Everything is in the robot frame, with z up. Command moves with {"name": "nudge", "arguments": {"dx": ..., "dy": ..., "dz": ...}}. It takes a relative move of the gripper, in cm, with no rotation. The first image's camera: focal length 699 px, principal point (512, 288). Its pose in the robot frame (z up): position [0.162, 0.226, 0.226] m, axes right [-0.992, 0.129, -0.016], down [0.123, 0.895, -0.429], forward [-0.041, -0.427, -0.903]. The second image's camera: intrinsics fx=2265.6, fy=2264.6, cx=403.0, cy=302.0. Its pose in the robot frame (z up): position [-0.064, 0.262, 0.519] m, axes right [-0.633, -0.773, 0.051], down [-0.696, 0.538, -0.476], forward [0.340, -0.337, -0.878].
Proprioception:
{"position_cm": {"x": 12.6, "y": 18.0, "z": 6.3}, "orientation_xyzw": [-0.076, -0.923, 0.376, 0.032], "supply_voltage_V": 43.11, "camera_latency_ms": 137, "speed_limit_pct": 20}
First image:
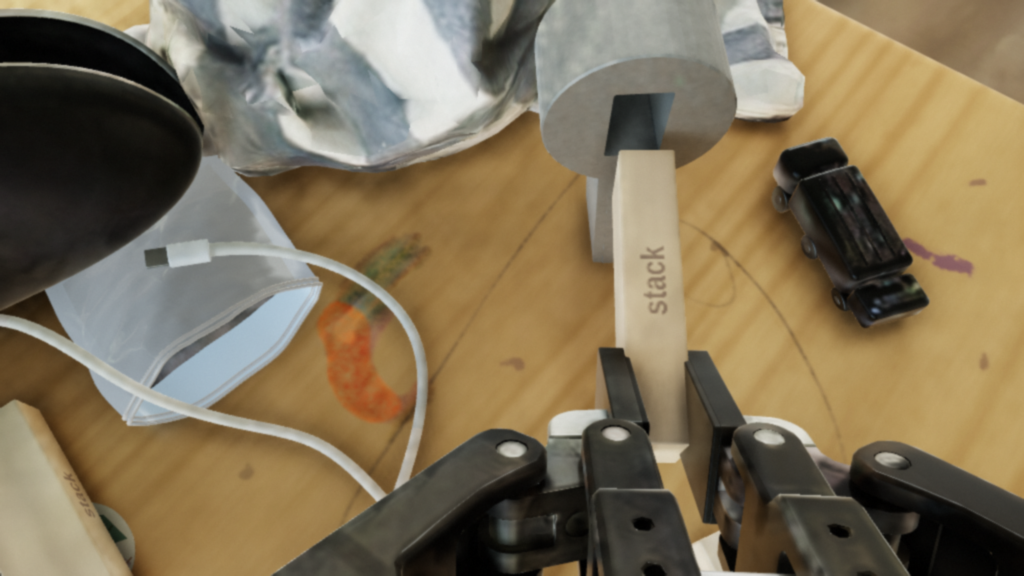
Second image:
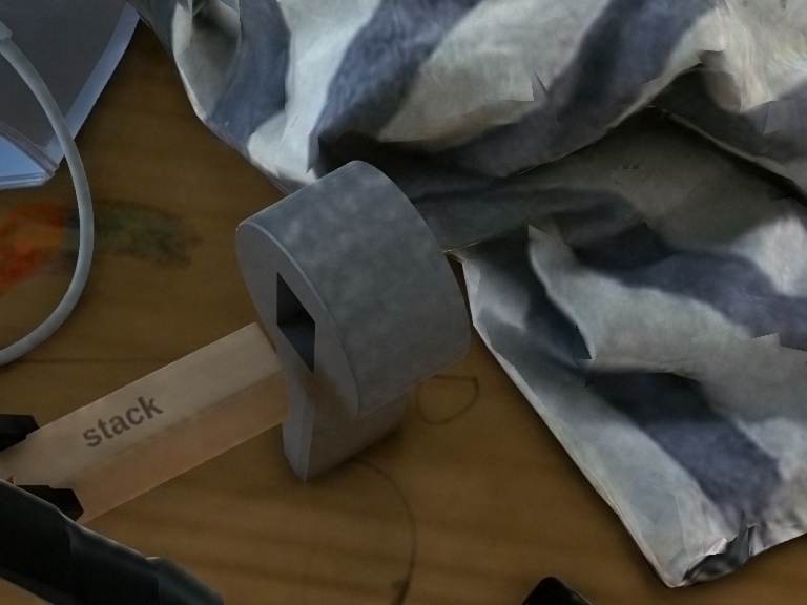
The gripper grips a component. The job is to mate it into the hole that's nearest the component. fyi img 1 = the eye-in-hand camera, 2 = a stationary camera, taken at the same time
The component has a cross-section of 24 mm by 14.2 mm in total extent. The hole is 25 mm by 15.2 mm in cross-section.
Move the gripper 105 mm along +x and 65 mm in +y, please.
{"name": "nudge", "arguments": {"dx": 10.5, "dy": 6.5, "dz": 0.0}}
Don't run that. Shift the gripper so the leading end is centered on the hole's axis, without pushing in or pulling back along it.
{"name": "nudge", "arguments": {"dx": 0.2, "dy": 0.0, "dz": 1.2}}
